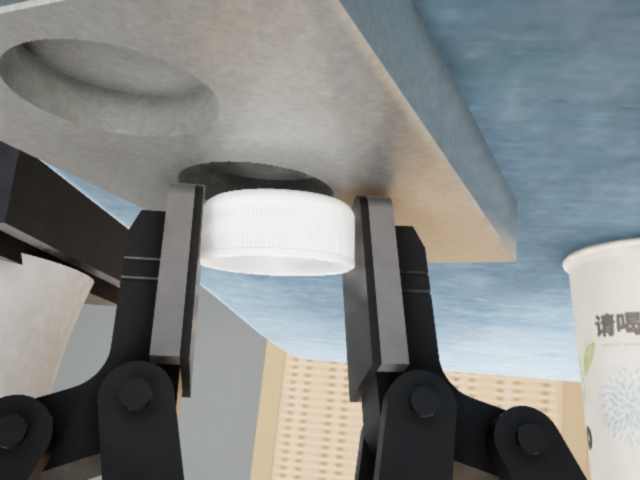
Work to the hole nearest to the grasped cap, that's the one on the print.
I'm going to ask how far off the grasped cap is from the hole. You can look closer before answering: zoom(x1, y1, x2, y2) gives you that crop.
zoom(150, 30, 480, 360)
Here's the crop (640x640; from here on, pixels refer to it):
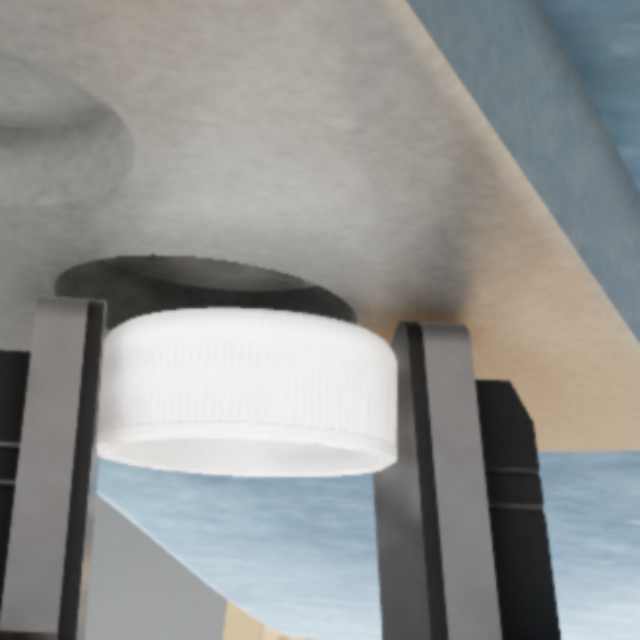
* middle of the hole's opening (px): [206, 309]
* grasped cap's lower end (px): [250, 337]
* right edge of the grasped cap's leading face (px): [392, 344]
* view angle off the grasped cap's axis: 77.7 deg
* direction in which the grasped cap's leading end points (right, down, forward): [0.03, -0.99, 0.17]
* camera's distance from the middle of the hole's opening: 15.1 cm
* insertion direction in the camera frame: [0.09, -0.97, 0.24]
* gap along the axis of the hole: 3.3 mm
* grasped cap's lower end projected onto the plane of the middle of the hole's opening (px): [253, 308]
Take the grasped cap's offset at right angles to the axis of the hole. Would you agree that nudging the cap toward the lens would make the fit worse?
Yes
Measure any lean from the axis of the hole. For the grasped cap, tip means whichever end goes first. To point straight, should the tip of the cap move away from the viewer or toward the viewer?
away
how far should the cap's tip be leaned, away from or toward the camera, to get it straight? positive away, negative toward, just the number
+4.1°
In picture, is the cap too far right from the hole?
Yes
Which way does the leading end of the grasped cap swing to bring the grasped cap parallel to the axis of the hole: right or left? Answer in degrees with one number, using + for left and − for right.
-3.5
